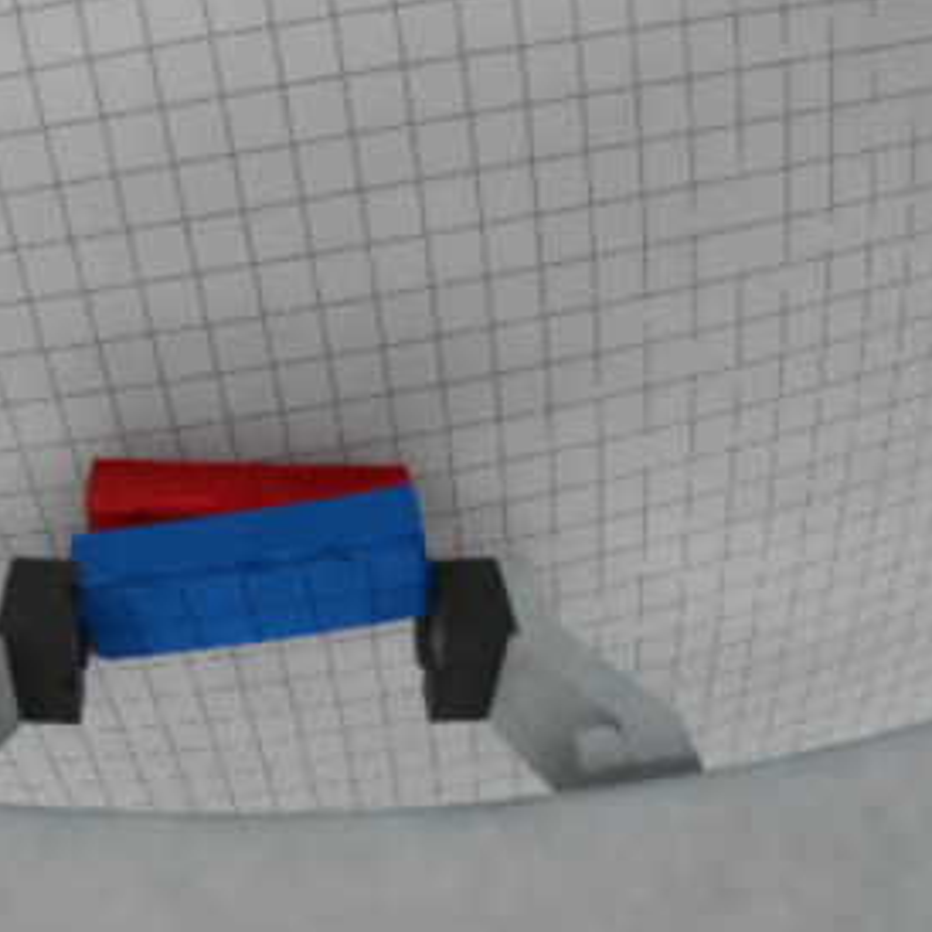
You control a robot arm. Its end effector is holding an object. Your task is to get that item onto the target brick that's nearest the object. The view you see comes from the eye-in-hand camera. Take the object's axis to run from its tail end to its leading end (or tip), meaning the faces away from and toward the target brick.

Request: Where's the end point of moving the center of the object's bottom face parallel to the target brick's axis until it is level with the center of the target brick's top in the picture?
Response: (249, 536)
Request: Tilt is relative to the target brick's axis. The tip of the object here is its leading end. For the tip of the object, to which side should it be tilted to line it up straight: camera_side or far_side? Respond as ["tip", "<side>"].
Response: ["tip", "far_side"]
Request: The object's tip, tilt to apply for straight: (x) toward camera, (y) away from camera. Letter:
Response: y
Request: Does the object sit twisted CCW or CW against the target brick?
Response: It sits twisted 13° CCW.
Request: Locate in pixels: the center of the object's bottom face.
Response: (249, 552)
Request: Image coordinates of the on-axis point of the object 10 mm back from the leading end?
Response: (251, 603)
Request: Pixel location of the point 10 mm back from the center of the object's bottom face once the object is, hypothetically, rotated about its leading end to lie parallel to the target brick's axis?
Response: (251, 599)
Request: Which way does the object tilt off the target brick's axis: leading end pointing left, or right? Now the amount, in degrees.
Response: 0 degrees
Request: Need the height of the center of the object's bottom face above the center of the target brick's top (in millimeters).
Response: 4 mm
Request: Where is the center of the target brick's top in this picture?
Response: (249, 551)
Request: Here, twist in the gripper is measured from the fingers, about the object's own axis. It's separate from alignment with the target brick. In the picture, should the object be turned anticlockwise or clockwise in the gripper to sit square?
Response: clockwise
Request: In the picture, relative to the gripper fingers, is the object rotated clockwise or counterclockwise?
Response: It's rotated counterclockwise.
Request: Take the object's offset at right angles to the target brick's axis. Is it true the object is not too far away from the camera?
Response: Yes
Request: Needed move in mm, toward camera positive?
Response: -3 mm
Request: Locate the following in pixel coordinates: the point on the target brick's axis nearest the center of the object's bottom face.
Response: (249, 568)
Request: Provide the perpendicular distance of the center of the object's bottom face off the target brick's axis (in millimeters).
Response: 3 mm
